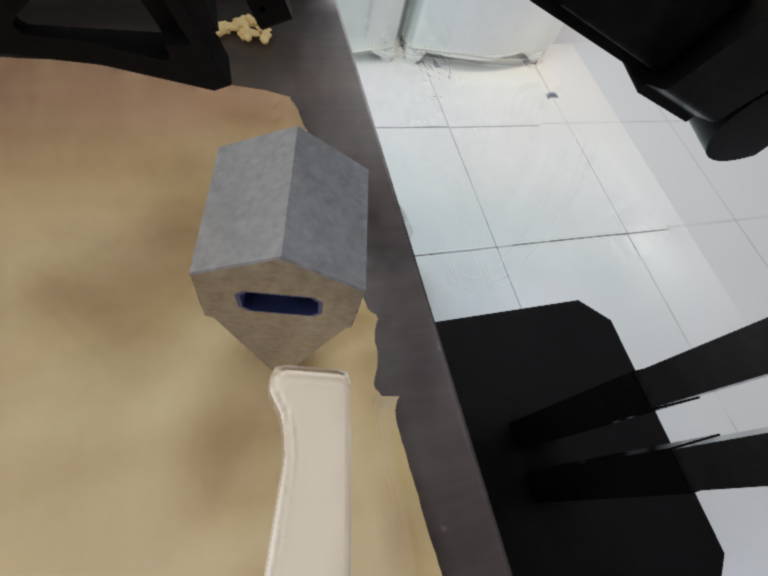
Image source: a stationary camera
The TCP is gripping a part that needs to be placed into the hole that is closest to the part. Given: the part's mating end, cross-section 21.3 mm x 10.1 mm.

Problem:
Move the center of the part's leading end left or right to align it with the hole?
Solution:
left

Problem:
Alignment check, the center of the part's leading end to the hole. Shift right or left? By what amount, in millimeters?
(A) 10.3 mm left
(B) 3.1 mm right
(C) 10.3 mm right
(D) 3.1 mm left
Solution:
A

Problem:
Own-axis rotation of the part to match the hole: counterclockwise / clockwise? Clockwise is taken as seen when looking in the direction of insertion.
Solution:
counterclockwise

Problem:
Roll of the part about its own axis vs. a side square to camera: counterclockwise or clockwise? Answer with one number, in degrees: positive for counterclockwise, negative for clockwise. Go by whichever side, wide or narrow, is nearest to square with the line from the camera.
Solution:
-12

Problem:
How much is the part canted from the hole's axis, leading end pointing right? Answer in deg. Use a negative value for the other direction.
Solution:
-1

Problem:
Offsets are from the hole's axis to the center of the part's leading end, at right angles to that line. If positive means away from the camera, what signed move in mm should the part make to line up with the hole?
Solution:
+12.5 mm

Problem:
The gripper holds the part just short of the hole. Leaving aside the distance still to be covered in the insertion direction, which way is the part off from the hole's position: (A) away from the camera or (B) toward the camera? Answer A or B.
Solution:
B

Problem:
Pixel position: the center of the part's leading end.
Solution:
(310, 370)

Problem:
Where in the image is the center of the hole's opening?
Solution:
(280, 304)

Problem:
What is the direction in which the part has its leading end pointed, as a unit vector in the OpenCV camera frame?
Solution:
[-0.03, -0.88, 0.48]

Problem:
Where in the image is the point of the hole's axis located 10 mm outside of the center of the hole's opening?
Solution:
(276, 334)

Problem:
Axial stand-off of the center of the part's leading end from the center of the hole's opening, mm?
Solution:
24.0 mm

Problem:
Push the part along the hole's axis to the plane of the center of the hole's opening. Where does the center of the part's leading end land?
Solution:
(317, 289)
